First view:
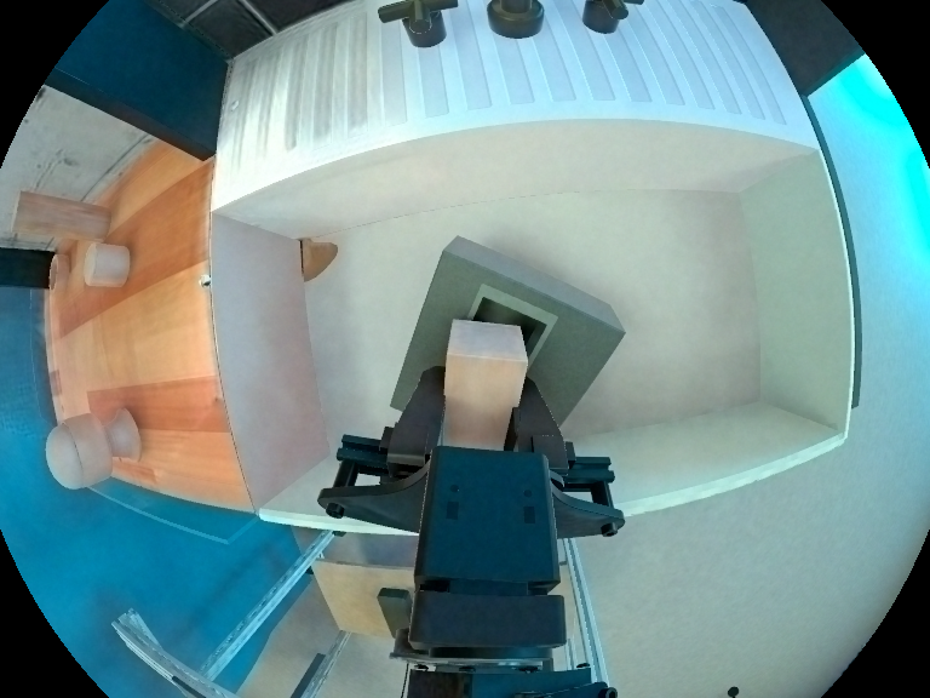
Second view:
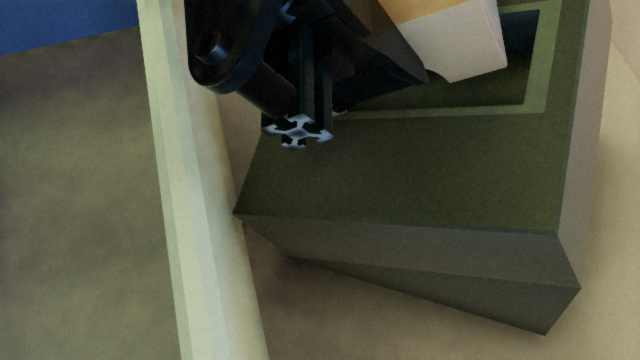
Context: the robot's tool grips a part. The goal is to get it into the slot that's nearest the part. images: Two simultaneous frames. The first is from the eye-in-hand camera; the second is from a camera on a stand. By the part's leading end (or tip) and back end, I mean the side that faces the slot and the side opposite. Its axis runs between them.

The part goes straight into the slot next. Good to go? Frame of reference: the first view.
Not yet. Tilt the part's back end 7 degrees left, pivoting on its leading end. Turn it 16 degrees clockwise, as seen from its back end. Shift the part 2.7 mm right and 6.6 mm toward the camera. Then guide it straight in.
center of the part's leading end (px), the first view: (479, 380)
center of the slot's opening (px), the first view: (488, 365)
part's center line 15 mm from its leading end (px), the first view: (478, 399)
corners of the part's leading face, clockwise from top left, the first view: (452, 318), (520, 325), (500, 429), (444, 424)
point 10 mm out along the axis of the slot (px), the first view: (485, 377)
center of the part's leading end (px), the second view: (394, 55)
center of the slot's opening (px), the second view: (420, 64)
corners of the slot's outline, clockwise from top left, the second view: (340, 33), (540, 8), (523, 104), (314, 113)
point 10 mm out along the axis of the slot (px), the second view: (407, 41)
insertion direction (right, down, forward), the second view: [0.47, 0.47, 0.75]
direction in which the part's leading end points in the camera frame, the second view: [0.46, 0.37, 0.81]
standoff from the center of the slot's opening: 3.4 mm
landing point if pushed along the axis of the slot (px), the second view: (398, 62)
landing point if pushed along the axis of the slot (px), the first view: (479, 376)
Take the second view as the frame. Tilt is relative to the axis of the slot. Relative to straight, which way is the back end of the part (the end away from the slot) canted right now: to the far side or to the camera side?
Camera side
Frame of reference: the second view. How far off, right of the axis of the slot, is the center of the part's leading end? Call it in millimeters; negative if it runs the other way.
-5.0
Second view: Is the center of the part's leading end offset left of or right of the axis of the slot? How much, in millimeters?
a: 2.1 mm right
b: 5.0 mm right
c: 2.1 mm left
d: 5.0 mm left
d
